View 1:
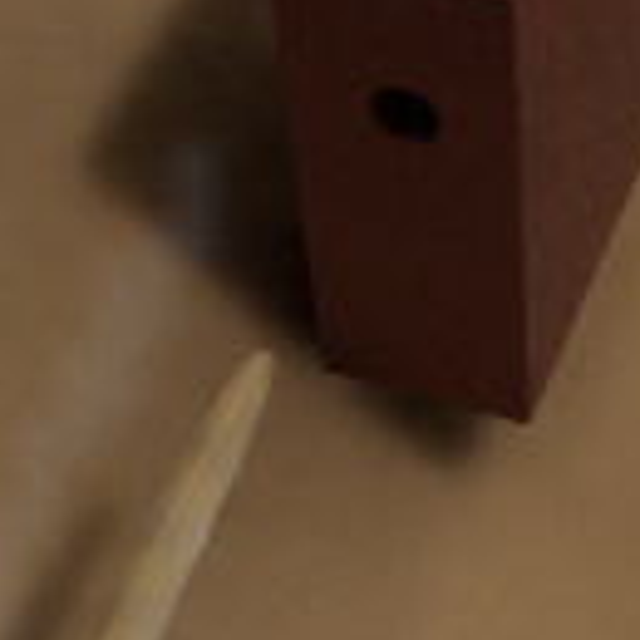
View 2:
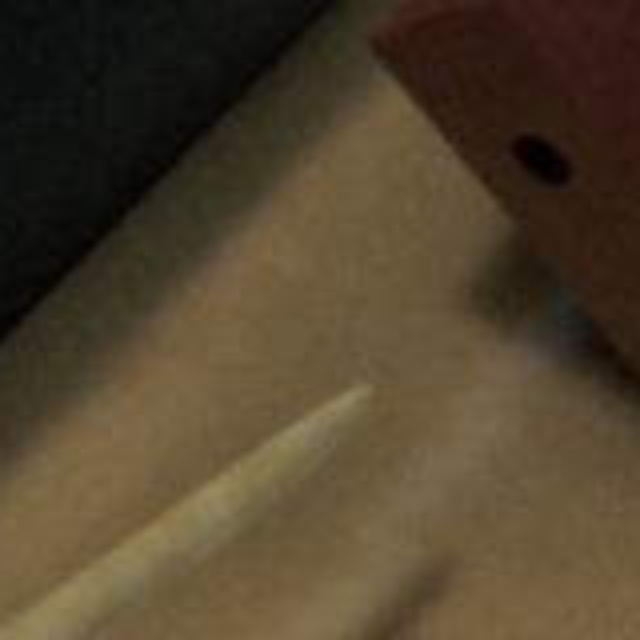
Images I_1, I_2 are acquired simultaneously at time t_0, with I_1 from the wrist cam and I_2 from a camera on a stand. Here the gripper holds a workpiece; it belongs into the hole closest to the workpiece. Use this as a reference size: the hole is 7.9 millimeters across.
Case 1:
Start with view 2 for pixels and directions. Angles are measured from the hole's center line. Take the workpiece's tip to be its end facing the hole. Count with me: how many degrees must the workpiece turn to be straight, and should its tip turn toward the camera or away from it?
12 degrees, toward the camera.
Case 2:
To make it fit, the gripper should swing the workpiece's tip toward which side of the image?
Left
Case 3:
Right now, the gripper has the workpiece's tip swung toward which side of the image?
Right
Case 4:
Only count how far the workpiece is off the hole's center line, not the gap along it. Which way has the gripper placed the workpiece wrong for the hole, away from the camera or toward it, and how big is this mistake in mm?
Away from the camera, 4.0 mm.
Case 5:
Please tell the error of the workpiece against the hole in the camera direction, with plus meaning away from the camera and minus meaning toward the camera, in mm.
+4.0 mm
